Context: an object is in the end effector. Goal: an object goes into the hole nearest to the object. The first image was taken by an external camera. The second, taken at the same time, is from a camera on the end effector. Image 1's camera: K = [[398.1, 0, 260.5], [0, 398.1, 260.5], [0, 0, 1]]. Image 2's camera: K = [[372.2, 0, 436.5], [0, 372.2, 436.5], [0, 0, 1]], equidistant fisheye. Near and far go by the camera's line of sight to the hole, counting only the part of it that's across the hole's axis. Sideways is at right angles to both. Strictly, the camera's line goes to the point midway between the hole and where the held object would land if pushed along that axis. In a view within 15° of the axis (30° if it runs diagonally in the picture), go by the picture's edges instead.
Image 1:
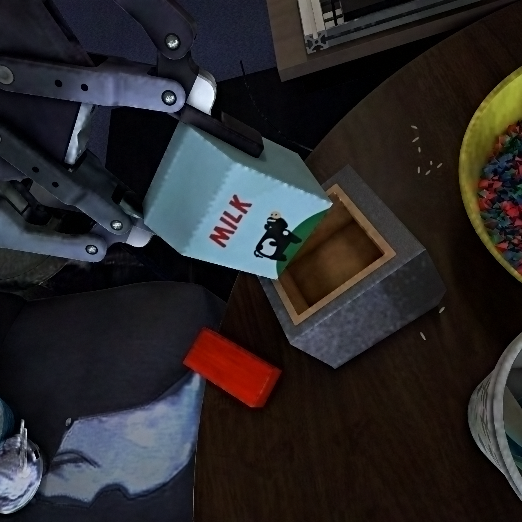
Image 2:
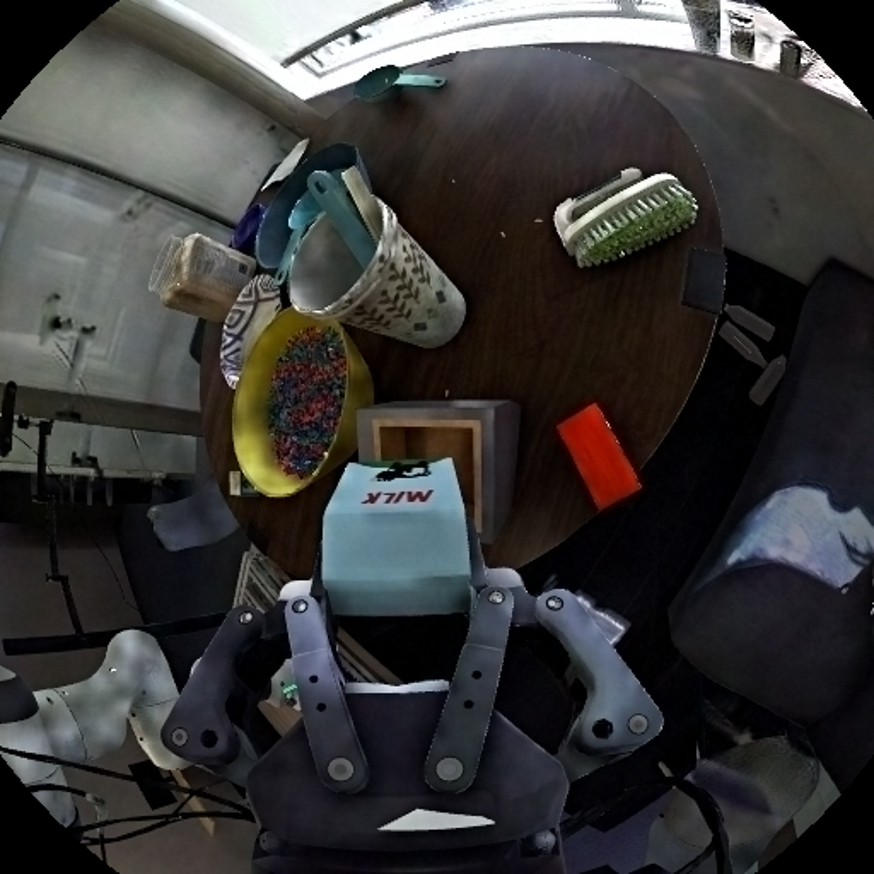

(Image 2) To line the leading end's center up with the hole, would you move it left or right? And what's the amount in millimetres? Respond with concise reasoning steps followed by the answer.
Leading end at [403, 505], hole at [425, 475]
Gap along the axis ≈ 29.8 mm
Pushed straight in, it lands at [425, 489]
Its miss has a component of 0.6 px left
Scale that way ≈ 1.61 px/mm
Offset = 0.6 / 1.61 = 0.4 mm
Answer: Right, 0.4 mm

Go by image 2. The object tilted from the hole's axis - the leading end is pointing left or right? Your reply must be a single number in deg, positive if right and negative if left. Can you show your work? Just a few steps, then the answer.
Leading end at [403, 505]
50 mm back along its center line: [400, 562]
If it were straight, that would be at [350, 545]
The difference has a component of 44.4 px right
At about 2.25 px/mm, that's 44.4 / 2.25 = 19.7 mm
Its back end leans asin(19.7 / 50) = 23° that way, so its leading end points left
Answer: -23

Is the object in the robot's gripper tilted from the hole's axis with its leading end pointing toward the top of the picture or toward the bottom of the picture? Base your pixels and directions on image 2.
Up

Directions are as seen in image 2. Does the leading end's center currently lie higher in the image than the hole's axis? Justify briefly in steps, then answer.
Leading end at [403, 505], hole at [425, 475]
Gap along the axis ≈ 29.8 mm
Pushed straight in, it lands at [425, 489]
Its miss has a component of 14.0 px toward the bottom of the picture
Scale that way ≈ 1.65 px/mm
Offset = 14.0 / 1.65 = 8.5 mm
Answer: No

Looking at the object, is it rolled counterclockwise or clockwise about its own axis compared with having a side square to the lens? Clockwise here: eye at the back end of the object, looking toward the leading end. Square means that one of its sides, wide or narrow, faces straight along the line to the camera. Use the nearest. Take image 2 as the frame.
Counterclockwise
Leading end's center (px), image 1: [287, 215]
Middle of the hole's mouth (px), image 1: [316, 250]
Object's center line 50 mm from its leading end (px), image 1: [203, 185]
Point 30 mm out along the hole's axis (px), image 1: [292, 226]
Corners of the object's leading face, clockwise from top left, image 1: [298, 152], [333, 203], [275, 280], [252, 224]
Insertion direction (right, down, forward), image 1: [0.53, 0.41, 0.74]
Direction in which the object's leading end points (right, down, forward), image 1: [0.83, 0.23, 0.51]
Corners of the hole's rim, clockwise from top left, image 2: [379, 426], [473, 427], [474, 525], [385, 515]
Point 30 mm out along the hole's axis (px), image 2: [403, 490]
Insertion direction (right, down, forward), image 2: [0.35, -0.16, 0.92]
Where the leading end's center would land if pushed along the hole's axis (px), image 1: [311, 240]

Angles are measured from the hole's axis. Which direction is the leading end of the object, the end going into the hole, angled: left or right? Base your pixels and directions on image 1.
right

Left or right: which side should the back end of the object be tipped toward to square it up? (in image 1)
Right
